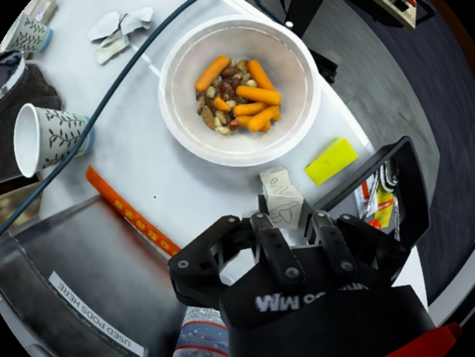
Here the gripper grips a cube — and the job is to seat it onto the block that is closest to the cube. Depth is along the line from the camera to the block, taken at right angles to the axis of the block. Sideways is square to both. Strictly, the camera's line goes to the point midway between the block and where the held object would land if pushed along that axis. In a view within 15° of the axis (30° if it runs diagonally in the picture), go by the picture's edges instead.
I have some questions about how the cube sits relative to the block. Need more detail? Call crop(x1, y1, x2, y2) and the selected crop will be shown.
crop(220, 150, 320, 250)
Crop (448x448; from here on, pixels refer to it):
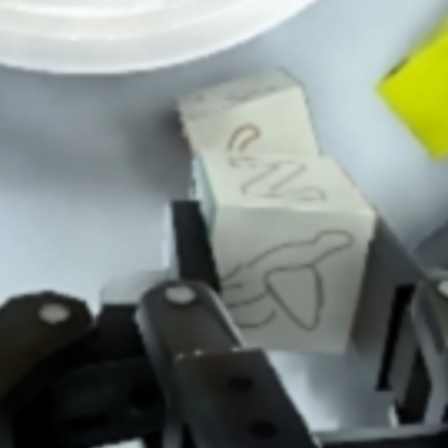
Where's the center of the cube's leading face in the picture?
[257, 219]
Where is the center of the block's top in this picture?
[259, 161]
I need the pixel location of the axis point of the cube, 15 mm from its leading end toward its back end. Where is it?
[270, 249]
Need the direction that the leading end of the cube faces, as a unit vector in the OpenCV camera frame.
[0.02, -0.30, 0.95]
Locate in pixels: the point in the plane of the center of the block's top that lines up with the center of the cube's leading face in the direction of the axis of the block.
[241, 185]
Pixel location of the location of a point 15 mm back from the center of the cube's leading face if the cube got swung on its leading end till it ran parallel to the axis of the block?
[269, 243]
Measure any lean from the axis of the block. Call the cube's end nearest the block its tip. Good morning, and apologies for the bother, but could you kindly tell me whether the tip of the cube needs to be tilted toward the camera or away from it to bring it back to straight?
Away
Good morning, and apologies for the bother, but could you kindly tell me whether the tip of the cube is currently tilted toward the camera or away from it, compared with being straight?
Toward
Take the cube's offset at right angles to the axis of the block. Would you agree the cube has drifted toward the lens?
No
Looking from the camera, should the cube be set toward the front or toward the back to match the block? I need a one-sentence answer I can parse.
It should be set toward the front.
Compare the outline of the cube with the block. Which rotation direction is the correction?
Counterclockwise
